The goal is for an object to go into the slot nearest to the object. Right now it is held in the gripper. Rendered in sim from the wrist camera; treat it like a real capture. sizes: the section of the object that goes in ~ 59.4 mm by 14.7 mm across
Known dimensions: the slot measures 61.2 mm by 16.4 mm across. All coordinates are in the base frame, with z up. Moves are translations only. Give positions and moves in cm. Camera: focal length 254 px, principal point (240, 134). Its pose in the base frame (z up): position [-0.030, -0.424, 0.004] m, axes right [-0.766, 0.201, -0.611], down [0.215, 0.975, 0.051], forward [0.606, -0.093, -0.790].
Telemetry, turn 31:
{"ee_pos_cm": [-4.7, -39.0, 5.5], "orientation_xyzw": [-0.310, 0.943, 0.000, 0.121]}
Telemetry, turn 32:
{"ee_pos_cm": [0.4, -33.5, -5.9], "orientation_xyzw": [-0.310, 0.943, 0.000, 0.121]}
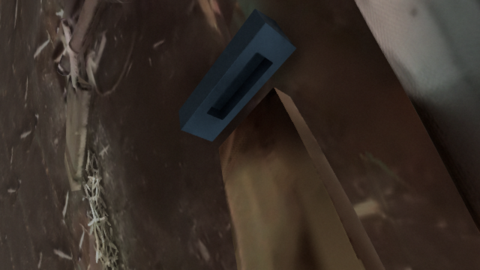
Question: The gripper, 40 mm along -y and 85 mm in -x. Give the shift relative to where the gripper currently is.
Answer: [-8.5, -4.0, 0.0]
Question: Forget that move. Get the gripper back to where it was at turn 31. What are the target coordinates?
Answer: [-4.7, -39.0, 5.5]
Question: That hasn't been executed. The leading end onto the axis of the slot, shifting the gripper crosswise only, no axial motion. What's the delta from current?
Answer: [-0.1, -0.1, 0.2]
